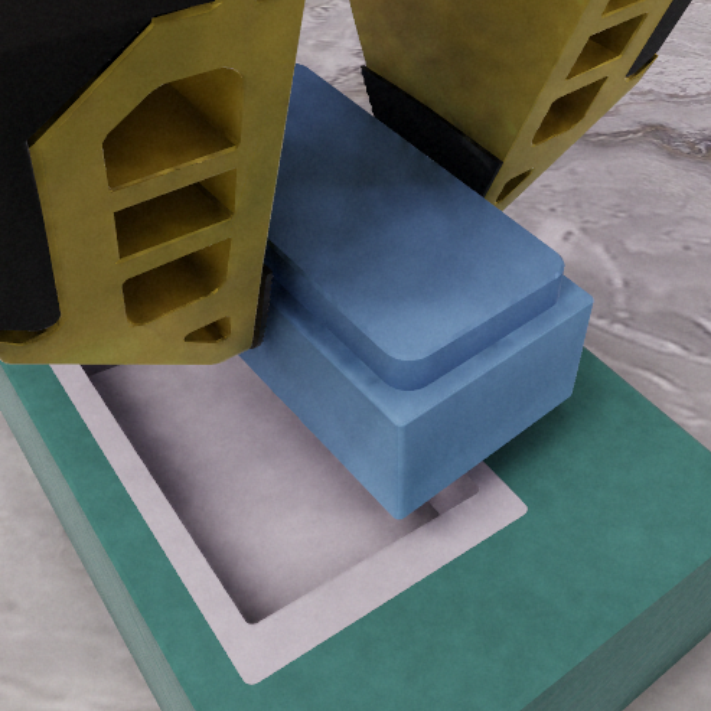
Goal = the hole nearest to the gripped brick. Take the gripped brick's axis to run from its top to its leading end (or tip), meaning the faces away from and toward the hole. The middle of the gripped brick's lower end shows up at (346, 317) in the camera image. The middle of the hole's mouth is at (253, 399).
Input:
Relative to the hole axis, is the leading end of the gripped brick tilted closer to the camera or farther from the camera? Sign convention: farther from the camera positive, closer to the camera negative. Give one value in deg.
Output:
5
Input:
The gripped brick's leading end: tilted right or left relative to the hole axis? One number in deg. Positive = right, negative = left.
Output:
2
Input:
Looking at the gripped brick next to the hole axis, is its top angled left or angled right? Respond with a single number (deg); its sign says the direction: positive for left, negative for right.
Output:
2
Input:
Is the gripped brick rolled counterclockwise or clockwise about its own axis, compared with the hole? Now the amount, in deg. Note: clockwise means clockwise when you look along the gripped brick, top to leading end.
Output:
5° counterclockwise
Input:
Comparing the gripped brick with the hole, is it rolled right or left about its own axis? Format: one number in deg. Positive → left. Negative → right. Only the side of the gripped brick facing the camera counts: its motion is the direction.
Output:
-5
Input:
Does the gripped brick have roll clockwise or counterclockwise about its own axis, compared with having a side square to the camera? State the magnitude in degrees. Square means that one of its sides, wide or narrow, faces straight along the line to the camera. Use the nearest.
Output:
34° counterclockwise
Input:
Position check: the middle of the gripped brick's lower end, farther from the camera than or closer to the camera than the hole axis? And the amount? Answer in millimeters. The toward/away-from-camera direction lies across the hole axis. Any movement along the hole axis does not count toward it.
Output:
3 mm farther
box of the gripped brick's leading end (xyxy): [133, 174, 574, 523]
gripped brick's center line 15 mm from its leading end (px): (342, 240)
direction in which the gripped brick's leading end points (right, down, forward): [-0.14, 0.71, 0.69]
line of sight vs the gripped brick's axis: 44°
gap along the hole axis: 12 mm
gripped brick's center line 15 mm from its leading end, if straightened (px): (345, 233)
